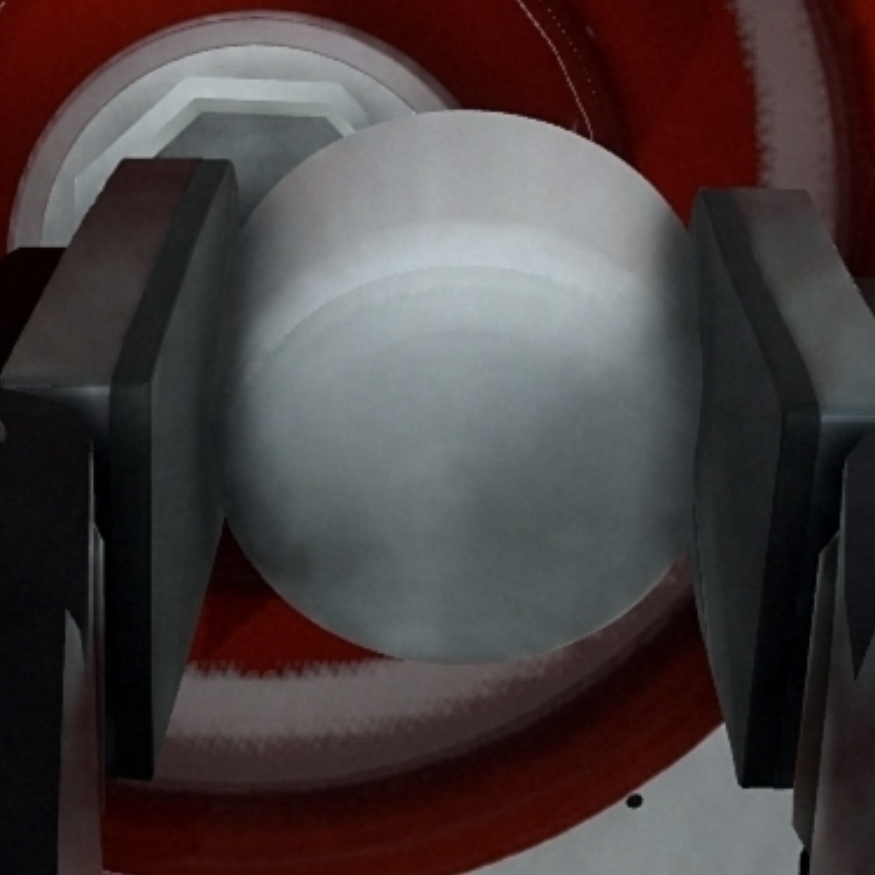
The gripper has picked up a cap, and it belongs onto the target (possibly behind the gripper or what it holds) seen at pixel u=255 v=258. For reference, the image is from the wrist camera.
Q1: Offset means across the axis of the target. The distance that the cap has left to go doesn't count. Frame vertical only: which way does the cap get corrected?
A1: Toward the top

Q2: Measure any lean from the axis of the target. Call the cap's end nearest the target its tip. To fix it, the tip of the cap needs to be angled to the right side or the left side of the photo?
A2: It needs to be angled to the left side.

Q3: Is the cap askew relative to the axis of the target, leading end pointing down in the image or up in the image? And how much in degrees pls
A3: 26° up

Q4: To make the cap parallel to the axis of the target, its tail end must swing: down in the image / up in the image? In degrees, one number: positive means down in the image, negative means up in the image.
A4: -26

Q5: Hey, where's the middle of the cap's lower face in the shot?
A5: (465, 345)

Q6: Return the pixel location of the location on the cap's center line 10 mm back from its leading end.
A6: (465, 423)

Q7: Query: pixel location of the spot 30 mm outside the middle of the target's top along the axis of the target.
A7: (247, 256)

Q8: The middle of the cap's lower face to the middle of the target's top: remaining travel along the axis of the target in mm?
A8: Hard to tell from nearly end-on: about 4 to 18 mm. A look from the side would settle it.

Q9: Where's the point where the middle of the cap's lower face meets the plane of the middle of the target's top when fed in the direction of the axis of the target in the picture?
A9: (452, 339)

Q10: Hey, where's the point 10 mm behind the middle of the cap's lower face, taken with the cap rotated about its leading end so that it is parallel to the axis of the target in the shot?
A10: (481, 351)
